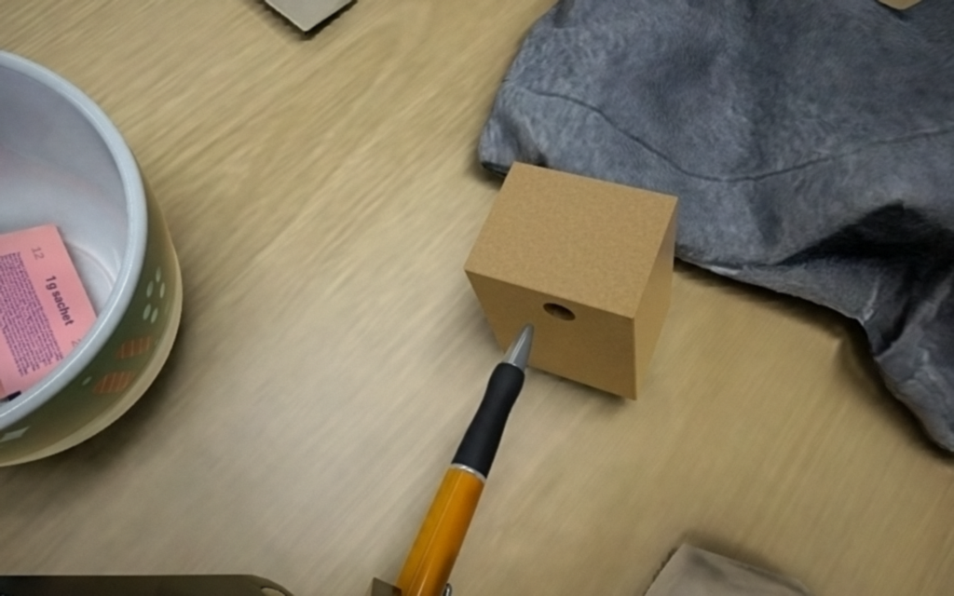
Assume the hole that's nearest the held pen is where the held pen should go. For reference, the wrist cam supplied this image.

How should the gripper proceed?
Swing the held pen's rear end 11 degrees away from the viewer, pivoting on its leading end. Shift the held pen 6.8 mm to the right and 1.9 mm away from the viewer. Then push it straight in.
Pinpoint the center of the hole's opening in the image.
(559, 311)
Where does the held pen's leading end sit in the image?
(530, 325)
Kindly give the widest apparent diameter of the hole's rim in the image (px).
34 px
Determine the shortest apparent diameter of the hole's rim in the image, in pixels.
13 px
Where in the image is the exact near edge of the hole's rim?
(561, 306)
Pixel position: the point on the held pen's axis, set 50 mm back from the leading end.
(470, 466)
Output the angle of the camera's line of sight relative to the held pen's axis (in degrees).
59 degrees
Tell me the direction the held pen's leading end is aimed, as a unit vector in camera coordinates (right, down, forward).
[0.37, -0.77, 0.52]
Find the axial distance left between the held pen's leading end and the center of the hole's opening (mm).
8.7 mm
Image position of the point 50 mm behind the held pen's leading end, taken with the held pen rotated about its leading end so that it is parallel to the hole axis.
(467, 473)
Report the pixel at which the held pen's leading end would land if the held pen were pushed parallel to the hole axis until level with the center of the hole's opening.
(540, 301)
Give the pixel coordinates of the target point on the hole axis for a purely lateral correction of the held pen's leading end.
(549, 335)
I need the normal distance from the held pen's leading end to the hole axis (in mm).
7.0 mm
